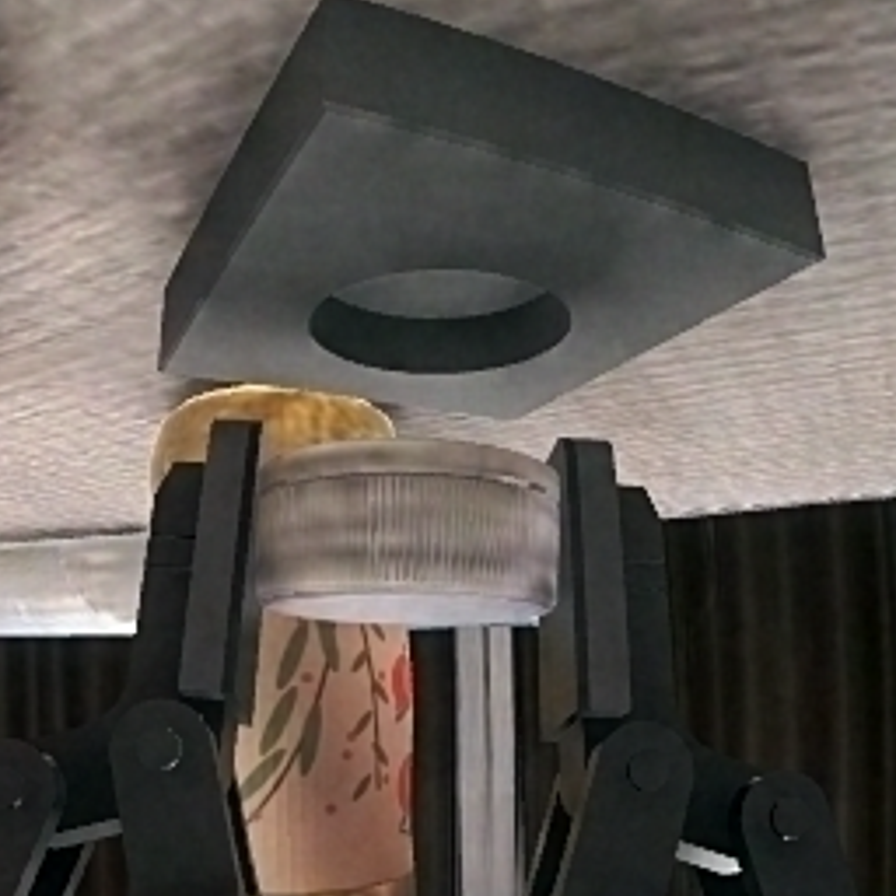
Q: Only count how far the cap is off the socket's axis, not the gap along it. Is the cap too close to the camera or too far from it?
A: Too close
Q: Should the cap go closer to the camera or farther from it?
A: Farther
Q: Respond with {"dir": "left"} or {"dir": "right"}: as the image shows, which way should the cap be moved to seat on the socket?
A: {"dir": "right"}
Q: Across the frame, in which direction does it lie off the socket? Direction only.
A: left
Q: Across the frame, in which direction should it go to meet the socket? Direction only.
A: right
